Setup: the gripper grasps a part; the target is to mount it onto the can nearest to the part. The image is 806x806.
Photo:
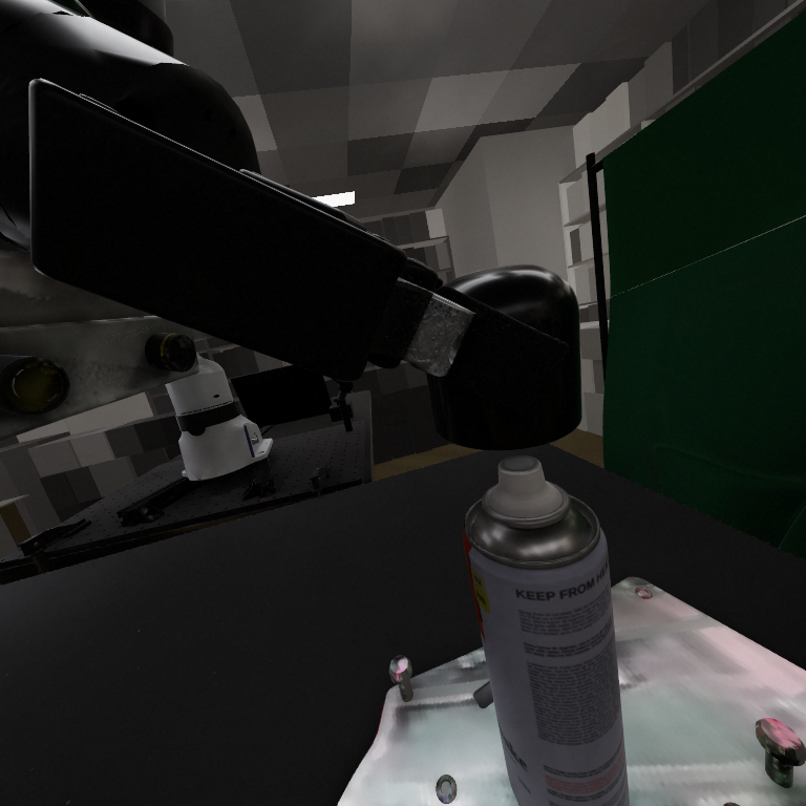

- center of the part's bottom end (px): (503, 415)
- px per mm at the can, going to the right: 2.8
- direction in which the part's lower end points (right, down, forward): [0.19, 0.92, 0.35]
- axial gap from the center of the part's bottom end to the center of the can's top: 18 mm
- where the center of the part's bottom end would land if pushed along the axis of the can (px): (509, 458)
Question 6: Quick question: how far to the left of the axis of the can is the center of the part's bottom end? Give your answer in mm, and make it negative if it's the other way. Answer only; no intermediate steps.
+3
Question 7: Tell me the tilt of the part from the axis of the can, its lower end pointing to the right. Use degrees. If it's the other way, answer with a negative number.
-3
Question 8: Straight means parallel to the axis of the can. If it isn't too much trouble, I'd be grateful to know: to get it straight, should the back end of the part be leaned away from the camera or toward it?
Away
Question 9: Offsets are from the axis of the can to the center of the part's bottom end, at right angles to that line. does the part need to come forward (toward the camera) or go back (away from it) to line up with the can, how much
forward, 5 mm
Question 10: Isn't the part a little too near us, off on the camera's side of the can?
No
